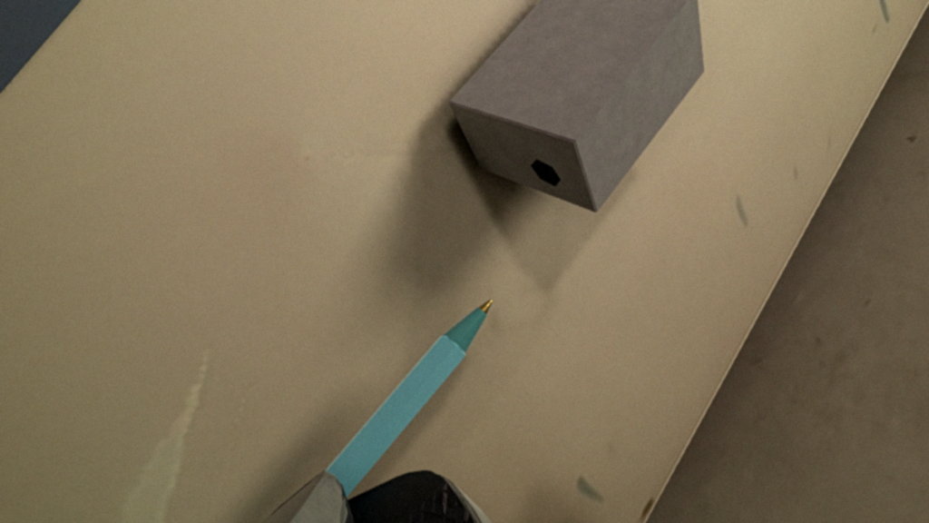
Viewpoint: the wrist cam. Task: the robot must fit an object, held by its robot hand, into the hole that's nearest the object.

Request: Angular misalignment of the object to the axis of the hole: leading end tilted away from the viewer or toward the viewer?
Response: Toward

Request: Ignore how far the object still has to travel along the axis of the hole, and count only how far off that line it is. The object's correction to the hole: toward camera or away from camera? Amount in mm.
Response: Toward camera, 4.3 mm.

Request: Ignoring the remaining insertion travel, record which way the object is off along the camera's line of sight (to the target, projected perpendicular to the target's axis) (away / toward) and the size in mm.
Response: Away, 4.3 mm

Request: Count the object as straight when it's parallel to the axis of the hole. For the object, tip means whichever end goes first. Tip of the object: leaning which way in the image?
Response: Right

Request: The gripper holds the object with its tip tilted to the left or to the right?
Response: The tip is tilted to the right.

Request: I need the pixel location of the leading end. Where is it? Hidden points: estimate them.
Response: (491, 300)

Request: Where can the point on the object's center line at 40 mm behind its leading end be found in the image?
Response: (376, 435)

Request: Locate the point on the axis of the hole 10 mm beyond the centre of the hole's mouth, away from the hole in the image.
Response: (521, 202)

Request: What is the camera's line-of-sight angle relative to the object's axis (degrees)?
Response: 78°

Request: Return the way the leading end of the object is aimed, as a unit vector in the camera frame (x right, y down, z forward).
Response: [0.64, -0.73, 0.23]

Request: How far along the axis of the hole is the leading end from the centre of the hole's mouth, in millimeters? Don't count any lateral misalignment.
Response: 32.4 mm

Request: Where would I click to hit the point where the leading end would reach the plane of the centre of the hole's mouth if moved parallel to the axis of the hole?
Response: (569, 200)
